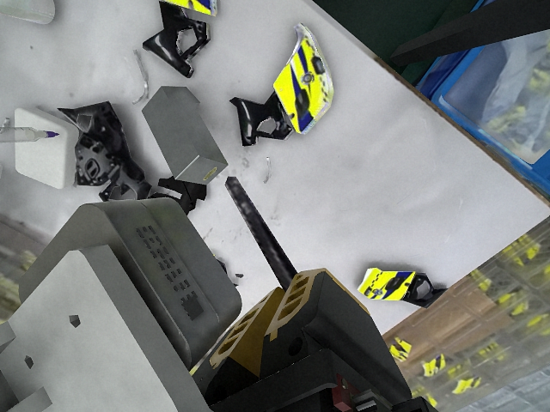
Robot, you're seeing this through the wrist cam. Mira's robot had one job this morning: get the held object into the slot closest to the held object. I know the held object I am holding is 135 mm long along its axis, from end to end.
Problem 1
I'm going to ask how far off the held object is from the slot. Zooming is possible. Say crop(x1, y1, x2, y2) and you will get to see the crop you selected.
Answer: crop(180, 110, 290, 220)
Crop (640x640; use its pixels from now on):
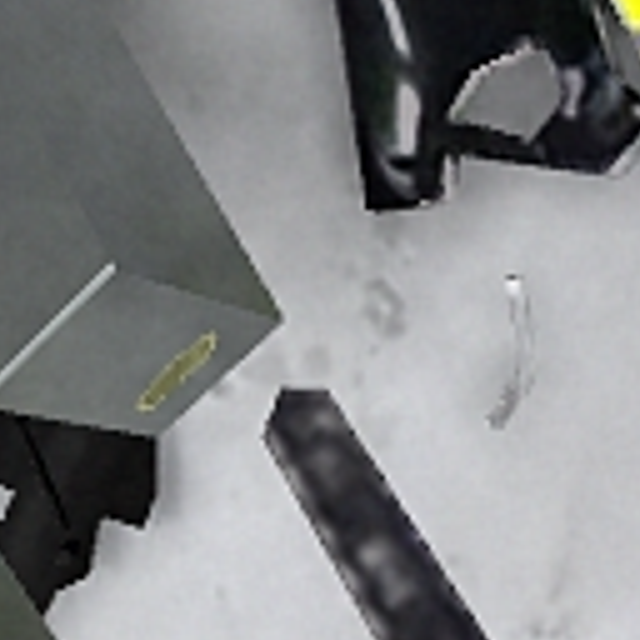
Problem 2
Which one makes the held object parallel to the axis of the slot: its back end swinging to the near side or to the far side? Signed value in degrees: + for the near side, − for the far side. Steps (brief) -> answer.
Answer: If it were straight, the held object would be seen about 62° from end-on
It's seen about 63° from end-on
Its back end leans 63 - 62 = 1° to the far side, so its leading end points to the near side
Answer: +1
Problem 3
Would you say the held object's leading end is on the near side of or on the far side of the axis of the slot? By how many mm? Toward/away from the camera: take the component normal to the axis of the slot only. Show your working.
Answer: Leading end at (278, 391), slot at (177, 371)
Gap along the axis ≈ 9.9 mm
Pushed straight in, it lands at (242, 327)
Its miss has a component of 9.0 px to the near side
Scale that way ≈ 4.16 px/mm
Offset = 9.0 / 4.16 = 2.2 mm
Answer: 2.2 mm to the near side
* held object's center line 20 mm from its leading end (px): (358, 522)
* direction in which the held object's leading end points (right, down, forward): [-0.52, -0.81, 0.28]
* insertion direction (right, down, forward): [-0.50, -0.82, 0.29]
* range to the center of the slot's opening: 19.4 cm
